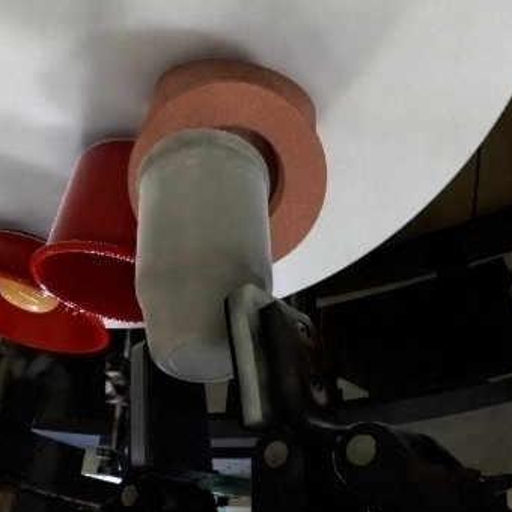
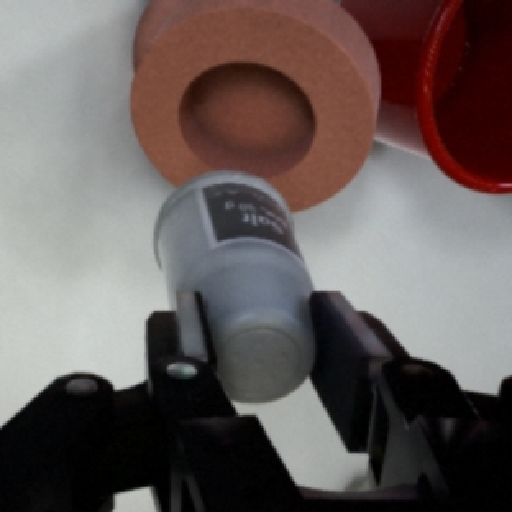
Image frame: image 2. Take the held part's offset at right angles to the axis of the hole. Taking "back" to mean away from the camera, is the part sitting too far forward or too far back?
too far back
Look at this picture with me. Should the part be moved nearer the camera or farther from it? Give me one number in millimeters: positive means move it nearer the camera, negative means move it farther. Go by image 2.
+13 mm
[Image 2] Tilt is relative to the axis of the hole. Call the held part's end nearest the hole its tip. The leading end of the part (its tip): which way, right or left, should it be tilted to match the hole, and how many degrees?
Right, 14°
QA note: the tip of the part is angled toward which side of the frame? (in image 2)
Left
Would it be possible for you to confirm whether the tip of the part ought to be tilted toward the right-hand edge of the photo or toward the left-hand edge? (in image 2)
It ought to be tilted toward the right-hand edge.
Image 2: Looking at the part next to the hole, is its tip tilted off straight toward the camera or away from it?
Its tip is tilted off away from the camera.
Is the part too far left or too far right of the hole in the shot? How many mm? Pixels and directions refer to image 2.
Right, 6 mm
